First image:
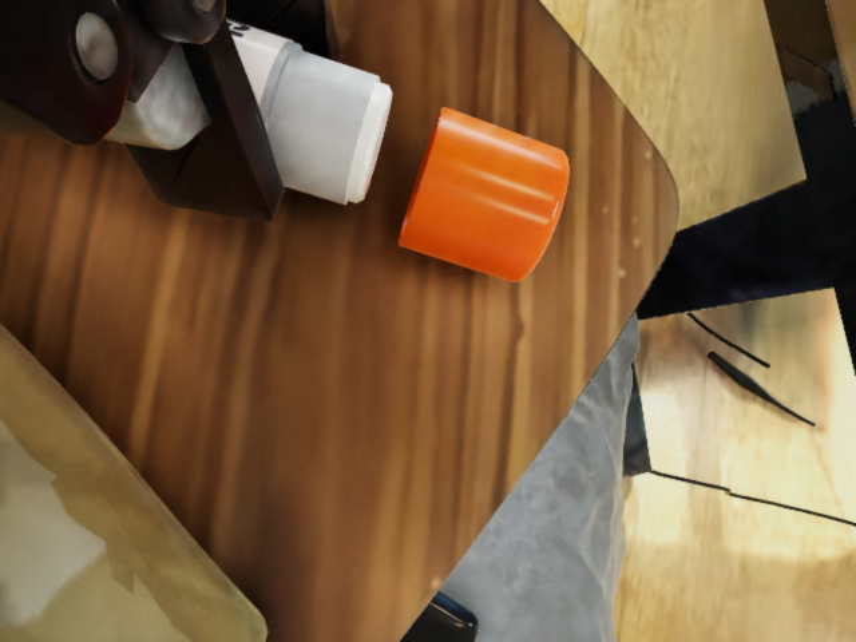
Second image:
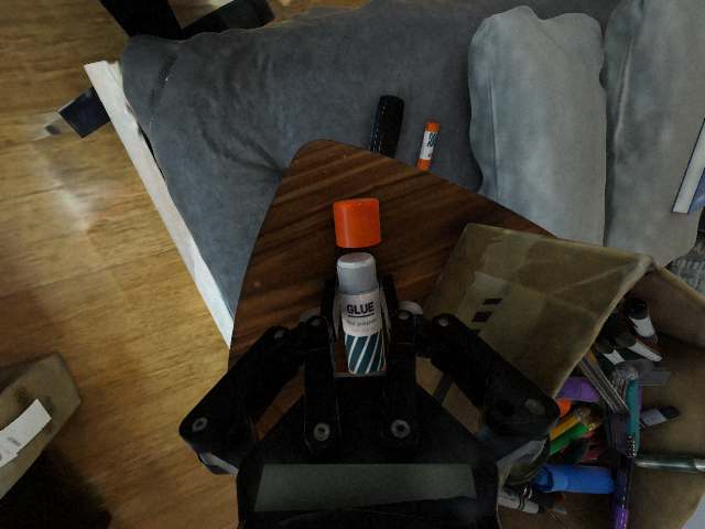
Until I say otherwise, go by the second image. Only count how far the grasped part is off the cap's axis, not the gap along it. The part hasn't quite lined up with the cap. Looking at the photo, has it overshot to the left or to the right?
It has overshot to the left.
